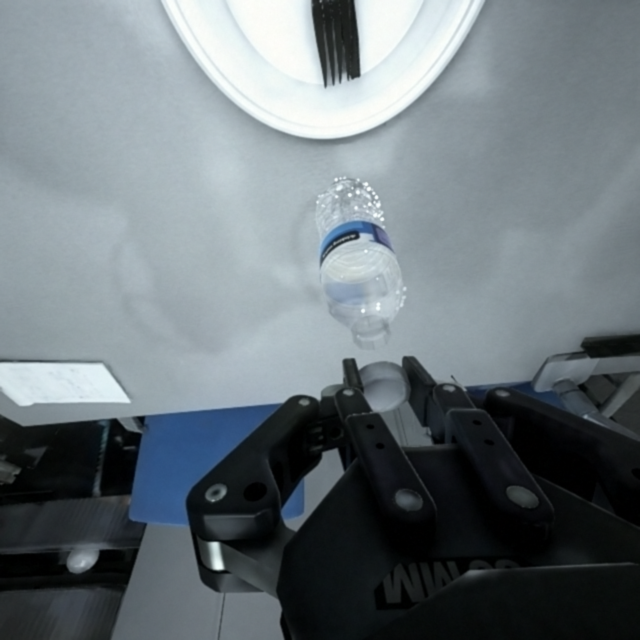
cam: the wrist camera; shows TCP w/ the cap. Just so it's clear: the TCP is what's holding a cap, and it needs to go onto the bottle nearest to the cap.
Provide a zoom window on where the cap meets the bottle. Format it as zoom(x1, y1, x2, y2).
zoom(290, 270, 430, 410)
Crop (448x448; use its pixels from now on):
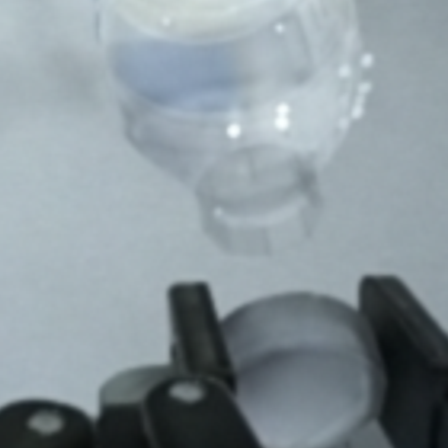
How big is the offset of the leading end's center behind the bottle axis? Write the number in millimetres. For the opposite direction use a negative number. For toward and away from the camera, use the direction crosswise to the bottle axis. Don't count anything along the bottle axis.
-2.6
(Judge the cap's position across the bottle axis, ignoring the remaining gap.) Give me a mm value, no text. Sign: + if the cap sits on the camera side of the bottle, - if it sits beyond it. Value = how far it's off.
2.6
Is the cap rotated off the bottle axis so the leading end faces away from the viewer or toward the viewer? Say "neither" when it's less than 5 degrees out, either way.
Away
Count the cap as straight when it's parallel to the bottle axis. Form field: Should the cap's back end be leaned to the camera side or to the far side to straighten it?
The back end should be leaned 6° to the far side.
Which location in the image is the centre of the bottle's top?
(262, 220)
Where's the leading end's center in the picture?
(286, 347)
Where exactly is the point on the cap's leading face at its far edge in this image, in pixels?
(297, 397)
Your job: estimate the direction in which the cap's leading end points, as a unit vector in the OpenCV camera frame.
[-0.02, -0.63, 0.78]
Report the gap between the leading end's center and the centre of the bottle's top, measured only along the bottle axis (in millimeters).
31.3
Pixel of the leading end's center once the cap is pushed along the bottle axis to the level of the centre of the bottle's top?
(259, 212)
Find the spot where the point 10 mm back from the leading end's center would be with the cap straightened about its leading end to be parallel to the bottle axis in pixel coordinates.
(297, 398)
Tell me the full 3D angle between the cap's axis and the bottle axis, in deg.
6
